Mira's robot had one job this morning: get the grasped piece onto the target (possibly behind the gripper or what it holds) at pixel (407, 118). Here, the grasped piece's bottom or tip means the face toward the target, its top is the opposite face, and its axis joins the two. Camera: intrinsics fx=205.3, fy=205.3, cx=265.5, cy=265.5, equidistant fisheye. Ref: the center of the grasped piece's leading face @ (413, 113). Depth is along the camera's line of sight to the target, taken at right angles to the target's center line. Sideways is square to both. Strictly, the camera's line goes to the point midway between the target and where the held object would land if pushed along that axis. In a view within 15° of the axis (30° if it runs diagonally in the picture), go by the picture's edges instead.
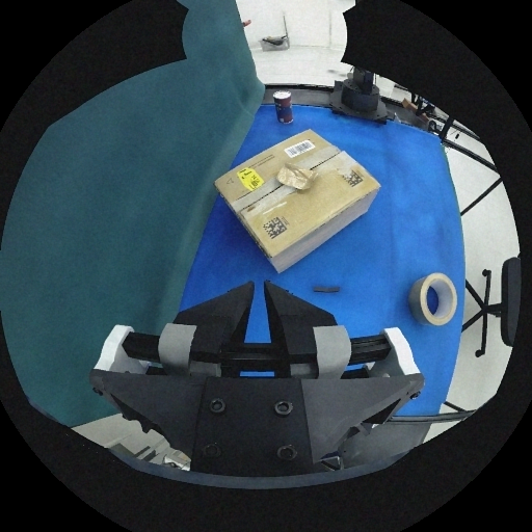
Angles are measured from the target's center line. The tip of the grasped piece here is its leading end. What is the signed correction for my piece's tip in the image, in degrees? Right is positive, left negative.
16°

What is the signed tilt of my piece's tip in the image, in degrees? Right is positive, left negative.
-16°

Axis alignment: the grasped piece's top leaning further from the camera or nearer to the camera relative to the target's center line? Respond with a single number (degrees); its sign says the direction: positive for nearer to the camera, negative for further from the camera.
-16

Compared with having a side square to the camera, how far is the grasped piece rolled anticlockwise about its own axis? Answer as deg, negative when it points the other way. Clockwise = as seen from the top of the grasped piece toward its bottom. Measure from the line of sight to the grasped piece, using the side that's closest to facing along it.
27

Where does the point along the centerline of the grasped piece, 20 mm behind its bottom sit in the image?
(416, 110)

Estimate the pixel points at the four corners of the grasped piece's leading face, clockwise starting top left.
(401, 102), (421, 117), (425, 125), (405, 108)

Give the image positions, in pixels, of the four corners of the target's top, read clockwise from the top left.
(377, 100), (427, 116), (437, 139), (382, 121)

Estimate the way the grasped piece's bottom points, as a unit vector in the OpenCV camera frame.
[-0.22, 0.29, 0.93]

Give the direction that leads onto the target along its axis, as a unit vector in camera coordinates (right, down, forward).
[0.16, 0.25, 0.95]

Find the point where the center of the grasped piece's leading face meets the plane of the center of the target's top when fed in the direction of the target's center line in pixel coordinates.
(410, 120)

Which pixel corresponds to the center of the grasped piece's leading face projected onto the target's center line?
(409, 111)
